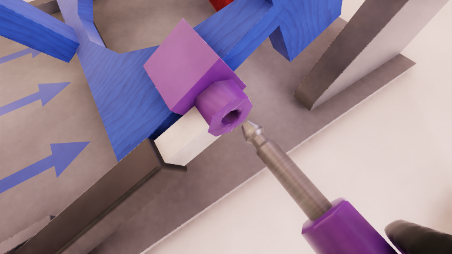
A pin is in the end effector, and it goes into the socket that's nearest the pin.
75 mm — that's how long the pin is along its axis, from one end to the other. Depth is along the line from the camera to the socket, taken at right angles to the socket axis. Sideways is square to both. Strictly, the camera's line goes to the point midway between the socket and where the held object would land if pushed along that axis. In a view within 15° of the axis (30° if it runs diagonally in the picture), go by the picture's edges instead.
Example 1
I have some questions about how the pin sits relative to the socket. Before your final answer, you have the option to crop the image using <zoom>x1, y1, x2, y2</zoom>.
<zoom>170, 60, 300, 190</zoom>
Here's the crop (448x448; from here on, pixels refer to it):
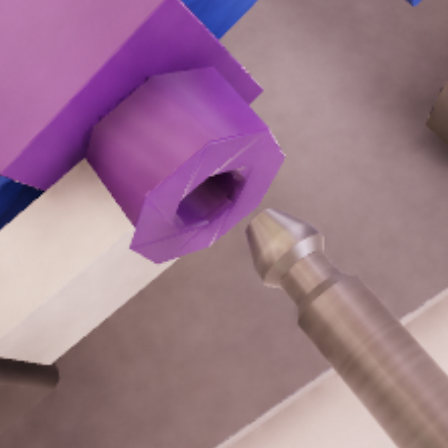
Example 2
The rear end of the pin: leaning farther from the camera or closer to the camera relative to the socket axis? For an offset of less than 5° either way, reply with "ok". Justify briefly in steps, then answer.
If it were straight, the pin would be seen about 69° from end-on
It's seen about 68° from end-on
Its rear end leans 69 - 68 = 1° closer to the camera, so its leading end points farther from the camera
=> ok
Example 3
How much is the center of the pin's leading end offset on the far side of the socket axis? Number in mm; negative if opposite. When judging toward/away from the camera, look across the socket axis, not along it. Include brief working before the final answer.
Leading end at [259, 219], socket at [208, 200]
Gap along the axis ≈ 8.2 mm
Pushed straight in, it lands at [216, 168]
Its miss has a component of 19.6 px closer to the camera
Scale that way ≈ 3.64 px/mm
Offset = 19.6 / 3.64 = 5.4 mm
=> -5.4
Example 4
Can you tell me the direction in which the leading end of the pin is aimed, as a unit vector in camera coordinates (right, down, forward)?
[-0.56, -0.71, 0.43]
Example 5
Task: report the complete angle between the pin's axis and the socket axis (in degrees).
2°
